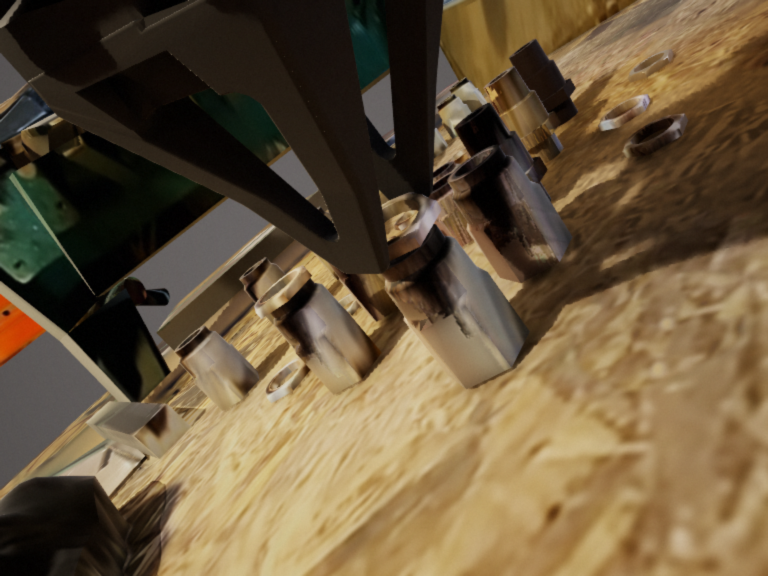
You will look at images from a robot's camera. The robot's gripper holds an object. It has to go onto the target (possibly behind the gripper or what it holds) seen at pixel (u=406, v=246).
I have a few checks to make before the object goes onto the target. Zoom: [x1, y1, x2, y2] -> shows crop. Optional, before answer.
[310, 170, 460, 320]
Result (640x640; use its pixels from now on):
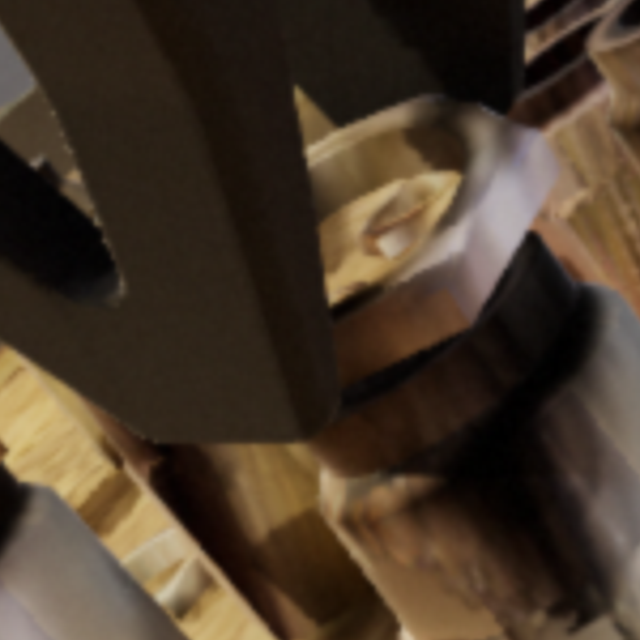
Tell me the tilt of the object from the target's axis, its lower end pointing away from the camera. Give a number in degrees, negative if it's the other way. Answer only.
14.4
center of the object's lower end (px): (365, 268)
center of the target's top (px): (411, 328)
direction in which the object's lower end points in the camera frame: [0.51, 0.68, 0.52]
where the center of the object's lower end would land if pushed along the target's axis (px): (412, 329)
